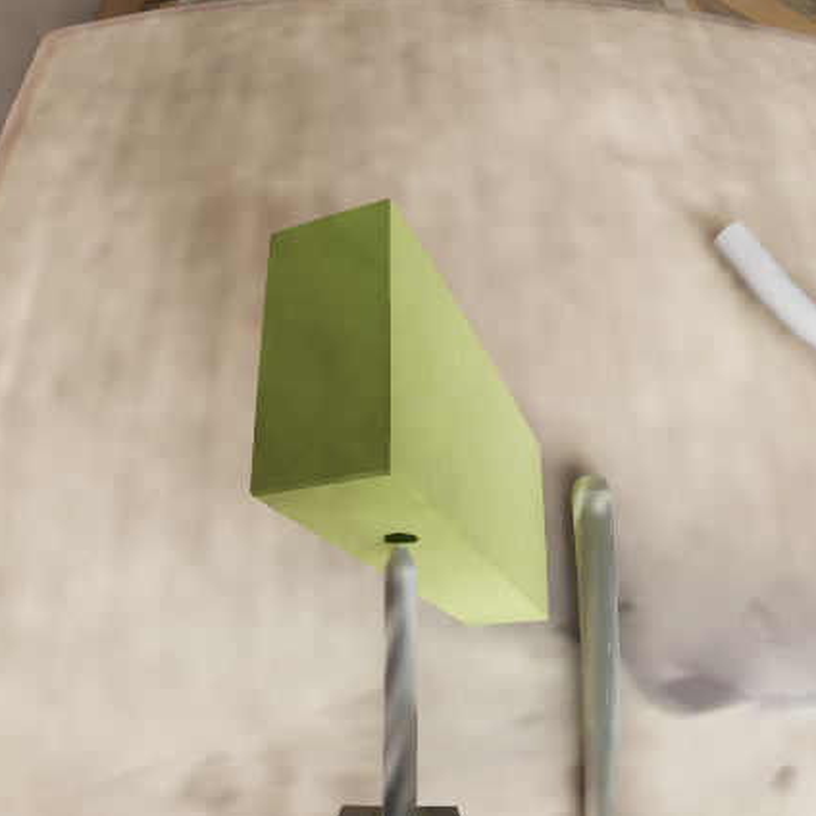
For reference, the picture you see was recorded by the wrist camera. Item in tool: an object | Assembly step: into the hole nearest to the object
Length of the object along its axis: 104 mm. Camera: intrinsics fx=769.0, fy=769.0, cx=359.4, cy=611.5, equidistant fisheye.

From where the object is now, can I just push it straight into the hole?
Not yet. Tilt the object's tail end 13° towards the camera, pivoting on its leading end. Then guide it straight in.
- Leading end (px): (400, 547)
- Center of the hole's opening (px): (399, 538)
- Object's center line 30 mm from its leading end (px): (400, 741)
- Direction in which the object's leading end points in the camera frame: [0.00, -1.00, -0.02]
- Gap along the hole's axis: 1.3 mm
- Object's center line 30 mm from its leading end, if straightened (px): (399, 745)
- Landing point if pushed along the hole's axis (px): (400, 539)
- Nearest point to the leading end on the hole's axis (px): (399, 546)
